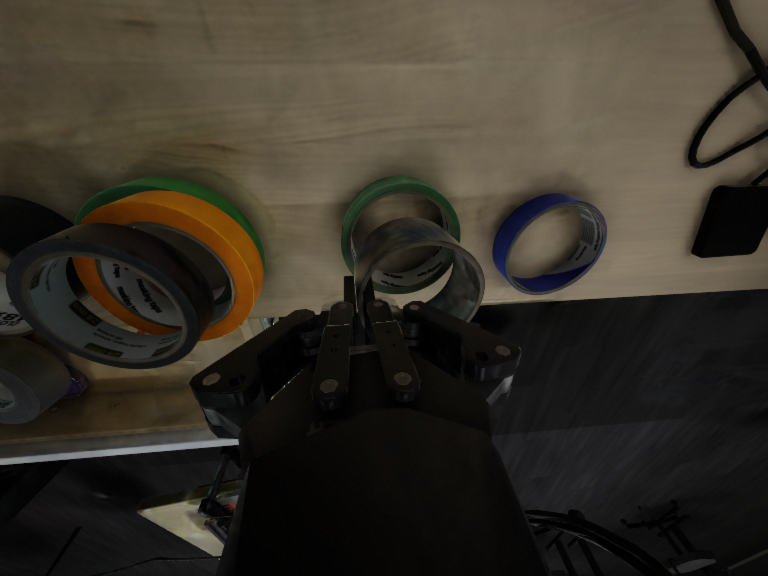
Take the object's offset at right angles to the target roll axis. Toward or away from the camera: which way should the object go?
Toward the camera
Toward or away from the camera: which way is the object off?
Away from the camera
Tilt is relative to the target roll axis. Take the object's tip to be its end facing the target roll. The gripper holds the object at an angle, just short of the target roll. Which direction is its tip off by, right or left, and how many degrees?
Left, 4 degrees
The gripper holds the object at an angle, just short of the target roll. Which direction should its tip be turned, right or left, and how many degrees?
Right, 4 degrees
